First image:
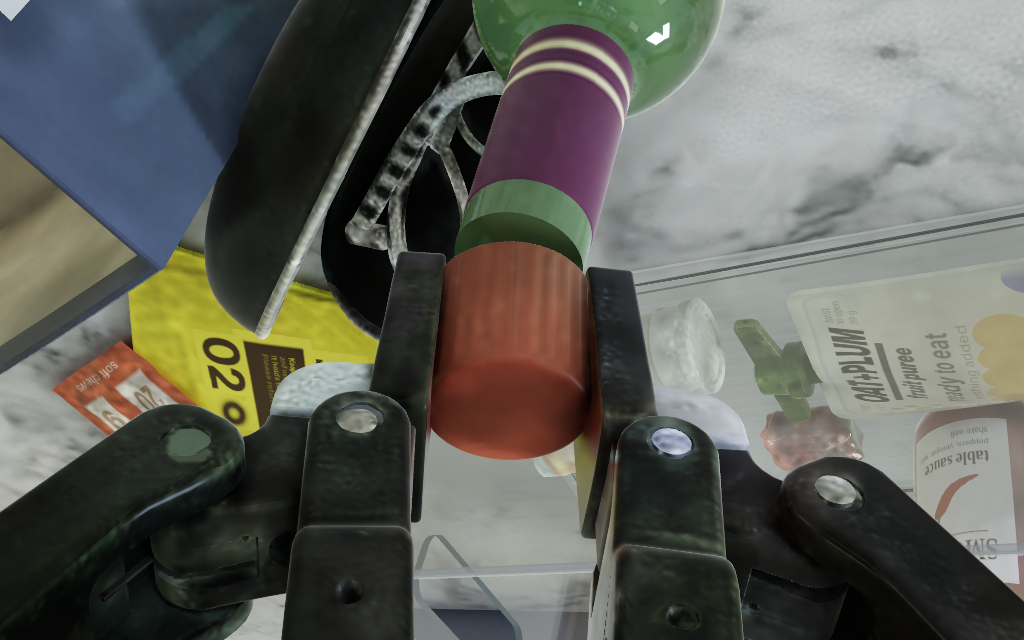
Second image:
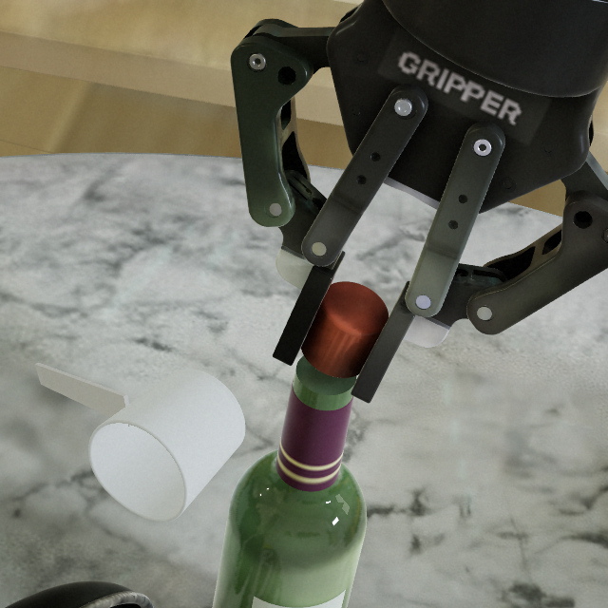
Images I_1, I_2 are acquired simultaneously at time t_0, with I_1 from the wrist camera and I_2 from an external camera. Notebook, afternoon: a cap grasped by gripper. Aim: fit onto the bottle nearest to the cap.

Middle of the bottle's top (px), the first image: [518, 261]
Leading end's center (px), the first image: [511, 298]
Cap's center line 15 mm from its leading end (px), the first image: [508, 375]
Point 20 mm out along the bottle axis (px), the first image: [489, 358]
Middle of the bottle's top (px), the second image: [326, 372]
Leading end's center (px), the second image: [334, 350]
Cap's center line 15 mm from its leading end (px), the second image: [348, 320]
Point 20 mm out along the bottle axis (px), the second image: [334, 330]
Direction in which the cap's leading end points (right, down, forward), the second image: [-0.30, 0.66, 0.69]
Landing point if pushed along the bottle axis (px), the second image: [330, 369]
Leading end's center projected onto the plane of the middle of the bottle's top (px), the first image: [524, 255]

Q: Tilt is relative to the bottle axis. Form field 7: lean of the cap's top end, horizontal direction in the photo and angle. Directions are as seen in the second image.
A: Right, 10.2°

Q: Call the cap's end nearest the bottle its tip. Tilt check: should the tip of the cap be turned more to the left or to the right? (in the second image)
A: right

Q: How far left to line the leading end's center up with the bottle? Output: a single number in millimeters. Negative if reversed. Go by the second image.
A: 1.2

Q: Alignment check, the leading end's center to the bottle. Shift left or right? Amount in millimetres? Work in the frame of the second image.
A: 1.2 mm left

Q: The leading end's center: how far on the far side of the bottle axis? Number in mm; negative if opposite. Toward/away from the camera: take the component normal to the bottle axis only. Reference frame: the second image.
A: 1.5

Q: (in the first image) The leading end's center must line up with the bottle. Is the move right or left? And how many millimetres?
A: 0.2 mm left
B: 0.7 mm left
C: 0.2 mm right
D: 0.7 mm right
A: B

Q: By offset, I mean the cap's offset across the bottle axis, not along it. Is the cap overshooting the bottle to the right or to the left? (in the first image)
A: right
